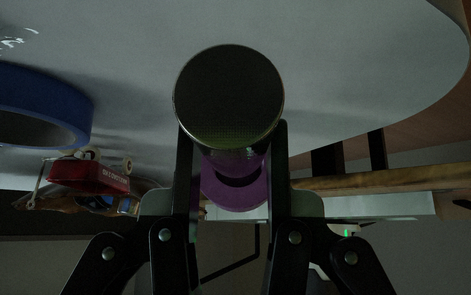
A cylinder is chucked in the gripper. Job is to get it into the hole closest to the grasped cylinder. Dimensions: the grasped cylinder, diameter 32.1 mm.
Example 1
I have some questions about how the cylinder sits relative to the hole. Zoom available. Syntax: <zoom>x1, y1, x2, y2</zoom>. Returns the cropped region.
<zoom>130, 45, 380, 295</zoom>
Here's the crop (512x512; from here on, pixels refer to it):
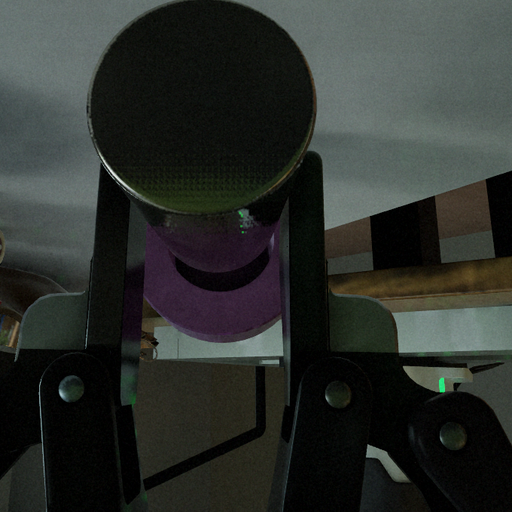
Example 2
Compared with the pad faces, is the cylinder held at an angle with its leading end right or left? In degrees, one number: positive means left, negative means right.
0
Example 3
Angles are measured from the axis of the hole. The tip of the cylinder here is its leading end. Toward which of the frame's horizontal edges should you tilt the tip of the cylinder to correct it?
Toward the bottom edge
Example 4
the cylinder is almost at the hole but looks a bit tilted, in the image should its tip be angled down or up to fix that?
its tip should be angled down.
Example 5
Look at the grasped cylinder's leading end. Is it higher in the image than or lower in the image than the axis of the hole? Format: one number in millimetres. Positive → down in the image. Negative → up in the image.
1
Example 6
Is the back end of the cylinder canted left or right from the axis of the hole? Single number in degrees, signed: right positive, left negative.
0
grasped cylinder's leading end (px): [216, 212]
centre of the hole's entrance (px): [220, 237]
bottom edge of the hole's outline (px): [220, 291]
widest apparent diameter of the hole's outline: 107 px
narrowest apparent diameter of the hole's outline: 104 px
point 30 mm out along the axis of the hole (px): [217, 211]
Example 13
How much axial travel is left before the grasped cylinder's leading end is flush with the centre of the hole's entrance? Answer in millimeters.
Hard to tell when looking along the axis: probably 20 to 40 mm. A look from the side would help.
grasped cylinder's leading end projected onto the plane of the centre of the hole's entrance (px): [219, 239]
